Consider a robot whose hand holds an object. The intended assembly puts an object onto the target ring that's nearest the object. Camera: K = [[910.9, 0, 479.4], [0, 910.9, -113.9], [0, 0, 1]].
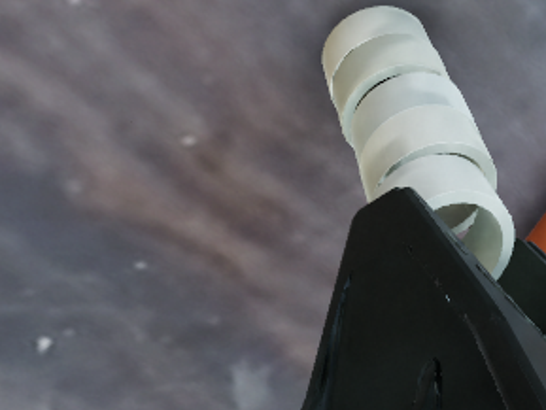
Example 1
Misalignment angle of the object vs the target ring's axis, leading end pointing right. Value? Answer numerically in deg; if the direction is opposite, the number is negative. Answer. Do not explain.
-6
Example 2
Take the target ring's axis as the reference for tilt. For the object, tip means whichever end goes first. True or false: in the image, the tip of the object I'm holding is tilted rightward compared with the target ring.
False
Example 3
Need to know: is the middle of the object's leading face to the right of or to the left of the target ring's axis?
Left
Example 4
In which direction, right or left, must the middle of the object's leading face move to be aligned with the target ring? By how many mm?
Right, 2 mm
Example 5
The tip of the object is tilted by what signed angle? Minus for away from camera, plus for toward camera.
-7°
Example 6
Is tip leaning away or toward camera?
away
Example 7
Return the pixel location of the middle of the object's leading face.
(427, 213)
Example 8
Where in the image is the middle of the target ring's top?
(435, 195)
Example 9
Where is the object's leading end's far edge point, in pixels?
(446, 262)
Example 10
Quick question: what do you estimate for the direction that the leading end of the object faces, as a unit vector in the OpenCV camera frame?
[-0.36, -0.27, 0.89]
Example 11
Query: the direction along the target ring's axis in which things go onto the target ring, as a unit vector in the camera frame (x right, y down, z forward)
[-0.30, -0.41, 0.86]
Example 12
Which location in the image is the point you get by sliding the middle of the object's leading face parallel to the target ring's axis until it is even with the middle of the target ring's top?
(422, 199)
